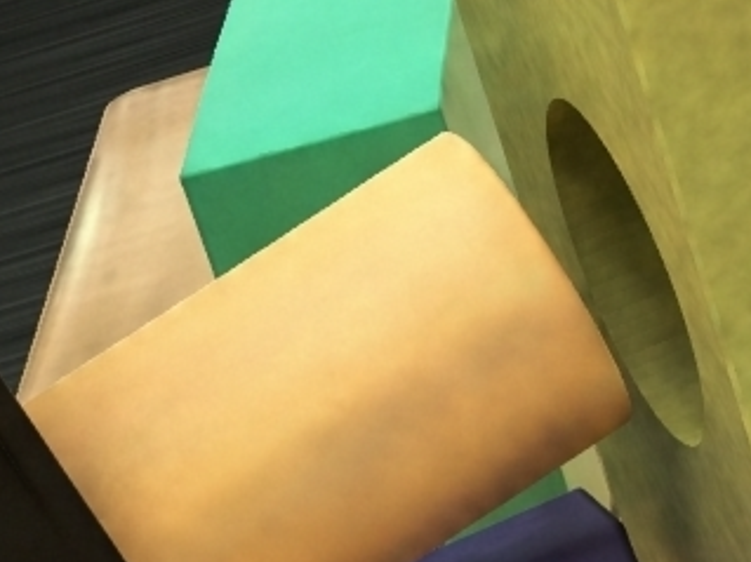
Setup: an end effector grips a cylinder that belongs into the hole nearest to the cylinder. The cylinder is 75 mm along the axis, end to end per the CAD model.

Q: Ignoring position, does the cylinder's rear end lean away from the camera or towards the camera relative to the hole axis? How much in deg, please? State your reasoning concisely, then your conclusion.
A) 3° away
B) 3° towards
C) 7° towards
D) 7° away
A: If it were straight, the cylinder would be seen about 79° from end-on
It's seen about 82° from end-on
Its rear end leans 82 - 79 = 3° away from the camera, so its leading end points towards the camera
Final answer: A

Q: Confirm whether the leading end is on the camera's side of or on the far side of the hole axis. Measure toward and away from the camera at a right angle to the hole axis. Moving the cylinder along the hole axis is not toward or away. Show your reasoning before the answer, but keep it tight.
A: Leading end at [541, 274], hole at [623, 272]
Gap along the axis ≈ 7.0 mm
Pushed straight in, it lands at [595, 251]
Its miss has a component of 18.1 px away from the camera
Scale that way ≈ 1.86 px/mm
Offset = 18.1 / 1.86 = 9.7 mm
Final answer: far side
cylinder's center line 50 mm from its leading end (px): [177, 504]
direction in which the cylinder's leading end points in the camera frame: [0.84, -0.53, 0.11]
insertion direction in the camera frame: [0.91, -0.37, 0.17]
